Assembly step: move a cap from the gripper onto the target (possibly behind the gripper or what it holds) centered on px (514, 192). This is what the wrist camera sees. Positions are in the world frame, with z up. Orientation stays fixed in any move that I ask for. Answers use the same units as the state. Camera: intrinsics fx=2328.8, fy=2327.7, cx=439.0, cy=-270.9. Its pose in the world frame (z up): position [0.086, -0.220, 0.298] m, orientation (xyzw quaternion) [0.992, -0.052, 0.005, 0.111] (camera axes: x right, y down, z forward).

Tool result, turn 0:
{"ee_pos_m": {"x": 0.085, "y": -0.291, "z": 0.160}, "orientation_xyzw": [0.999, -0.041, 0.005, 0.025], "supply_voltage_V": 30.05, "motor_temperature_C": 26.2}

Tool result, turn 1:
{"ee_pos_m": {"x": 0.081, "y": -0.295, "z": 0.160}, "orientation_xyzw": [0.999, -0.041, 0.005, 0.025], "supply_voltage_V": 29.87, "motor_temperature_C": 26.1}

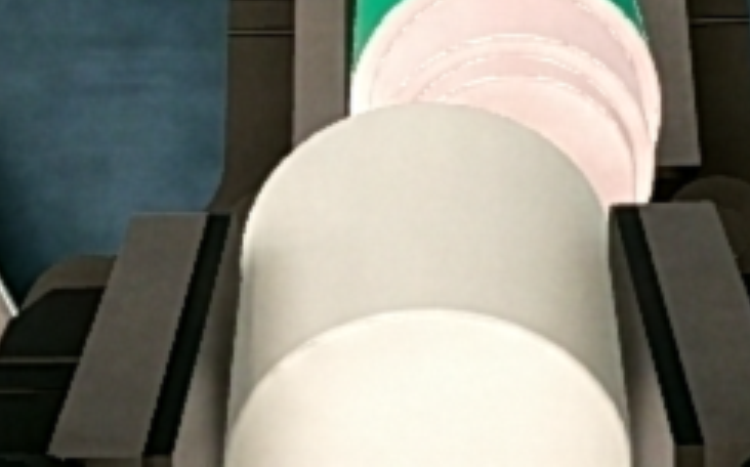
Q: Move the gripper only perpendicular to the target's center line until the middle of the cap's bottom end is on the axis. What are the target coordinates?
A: {"x": 0.088, "y": -0.296, "z": 0.160}

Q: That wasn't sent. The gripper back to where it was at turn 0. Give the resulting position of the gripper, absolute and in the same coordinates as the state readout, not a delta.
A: {"x": 0.085, "y": -0.291, "z": 0.160}

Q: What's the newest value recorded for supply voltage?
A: 29.87 V
